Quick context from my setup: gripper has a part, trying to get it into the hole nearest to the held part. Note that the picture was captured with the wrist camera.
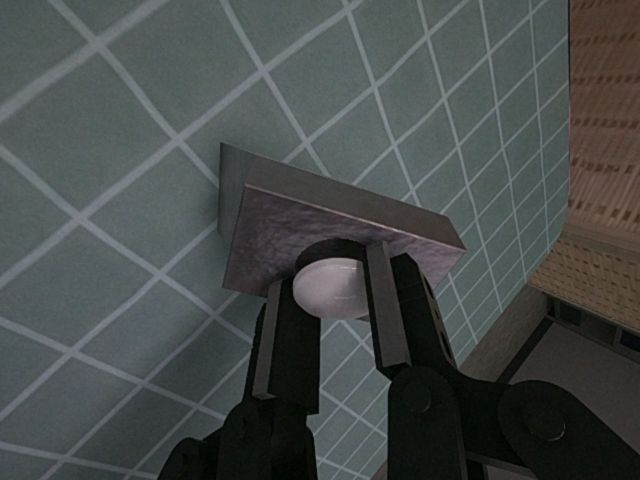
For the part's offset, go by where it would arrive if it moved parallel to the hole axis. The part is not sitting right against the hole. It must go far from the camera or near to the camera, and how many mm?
Far from the camera, by 2.6 mm.
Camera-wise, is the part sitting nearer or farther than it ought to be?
nearer
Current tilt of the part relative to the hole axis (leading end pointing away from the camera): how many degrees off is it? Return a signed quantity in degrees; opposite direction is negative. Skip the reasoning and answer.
-6.2
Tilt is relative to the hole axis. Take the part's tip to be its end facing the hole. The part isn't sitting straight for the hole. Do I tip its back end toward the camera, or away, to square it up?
Toward
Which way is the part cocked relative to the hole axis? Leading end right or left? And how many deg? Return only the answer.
Right, 1.6°
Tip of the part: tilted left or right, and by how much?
Right by 1.6°
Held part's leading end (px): (338, 276)
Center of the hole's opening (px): (336, 272)
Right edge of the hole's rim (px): (380, 270)
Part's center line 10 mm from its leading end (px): (338, 301)
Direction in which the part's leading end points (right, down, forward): [0.03, -0.70, 0.71]
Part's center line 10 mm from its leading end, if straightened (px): (339, 298)
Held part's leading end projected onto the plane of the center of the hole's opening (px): (337, 266)
